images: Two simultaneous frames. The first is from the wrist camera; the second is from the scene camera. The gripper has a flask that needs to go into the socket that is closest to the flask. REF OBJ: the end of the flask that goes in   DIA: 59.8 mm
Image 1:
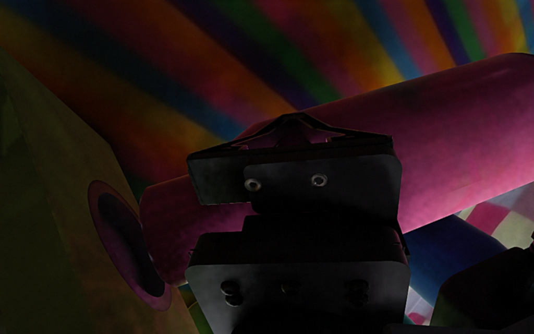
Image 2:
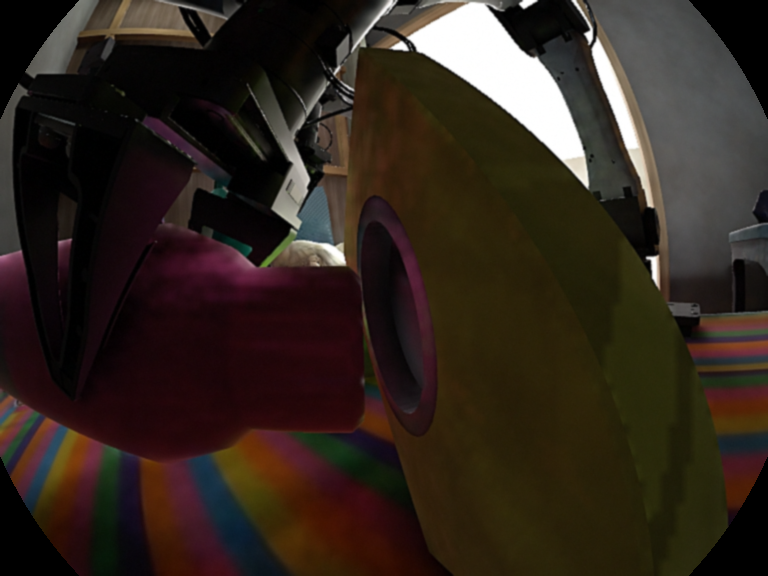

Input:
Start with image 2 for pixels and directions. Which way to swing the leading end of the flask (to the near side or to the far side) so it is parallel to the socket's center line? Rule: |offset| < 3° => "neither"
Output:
far side

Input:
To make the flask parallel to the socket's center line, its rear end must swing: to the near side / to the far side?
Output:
near side

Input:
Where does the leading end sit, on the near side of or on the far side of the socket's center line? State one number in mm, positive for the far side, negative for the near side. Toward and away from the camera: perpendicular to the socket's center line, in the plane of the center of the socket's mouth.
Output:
16.5

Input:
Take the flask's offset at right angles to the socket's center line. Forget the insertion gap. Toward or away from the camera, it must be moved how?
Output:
Toward the camera

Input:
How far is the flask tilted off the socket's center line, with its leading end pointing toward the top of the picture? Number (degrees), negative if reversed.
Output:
-10

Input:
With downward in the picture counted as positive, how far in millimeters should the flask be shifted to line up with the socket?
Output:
-8.6 mm

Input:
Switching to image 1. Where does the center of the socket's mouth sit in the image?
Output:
(134, 243)

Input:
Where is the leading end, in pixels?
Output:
(156, 237)

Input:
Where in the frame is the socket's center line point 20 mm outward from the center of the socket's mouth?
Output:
(169, 222)

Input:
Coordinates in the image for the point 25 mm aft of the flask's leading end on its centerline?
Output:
(198, 223)

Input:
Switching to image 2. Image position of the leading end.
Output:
(360, 348)

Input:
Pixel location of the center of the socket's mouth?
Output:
(383, 318)

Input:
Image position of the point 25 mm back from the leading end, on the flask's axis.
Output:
(292, 349)

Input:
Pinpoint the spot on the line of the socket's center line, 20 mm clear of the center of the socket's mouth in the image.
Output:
(320, 330)

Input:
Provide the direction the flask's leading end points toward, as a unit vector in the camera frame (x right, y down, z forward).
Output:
[0.99, -0.01, 0.11]

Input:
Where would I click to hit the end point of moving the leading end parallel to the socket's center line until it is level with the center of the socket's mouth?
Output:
(378, 345)

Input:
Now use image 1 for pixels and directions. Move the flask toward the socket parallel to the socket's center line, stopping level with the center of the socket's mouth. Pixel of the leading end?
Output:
(145, 244)
